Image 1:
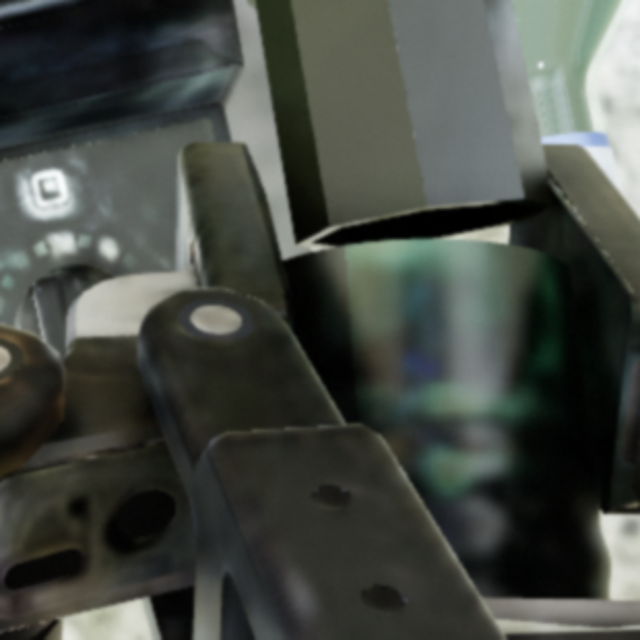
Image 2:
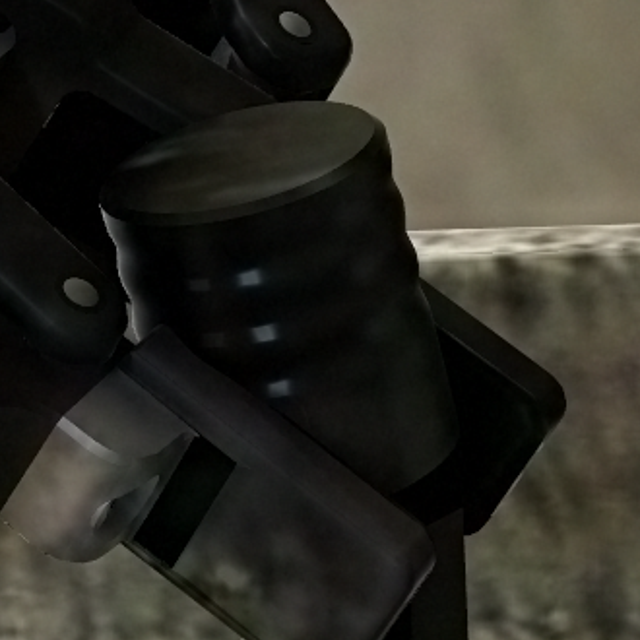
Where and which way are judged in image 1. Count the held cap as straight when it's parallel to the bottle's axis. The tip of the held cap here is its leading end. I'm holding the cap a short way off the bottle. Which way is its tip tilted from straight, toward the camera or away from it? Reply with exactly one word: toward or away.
away
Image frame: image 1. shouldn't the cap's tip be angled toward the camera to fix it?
yes
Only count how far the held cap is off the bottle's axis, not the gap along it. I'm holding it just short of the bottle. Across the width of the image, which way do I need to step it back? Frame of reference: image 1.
To the right.
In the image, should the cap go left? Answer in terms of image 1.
No
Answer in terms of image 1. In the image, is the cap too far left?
Yes
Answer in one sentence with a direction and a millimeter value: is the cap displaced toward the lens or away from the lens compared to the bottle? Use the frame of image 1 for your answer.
It is displaced 2.1 mm toward the lens.
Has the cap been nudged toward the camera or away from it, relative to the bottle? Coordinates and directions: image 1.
Toward it
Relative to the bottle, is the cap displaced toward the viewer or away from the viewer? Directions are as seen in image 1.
Toward the viewer
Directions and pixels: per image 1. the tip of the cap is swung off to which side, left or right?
right
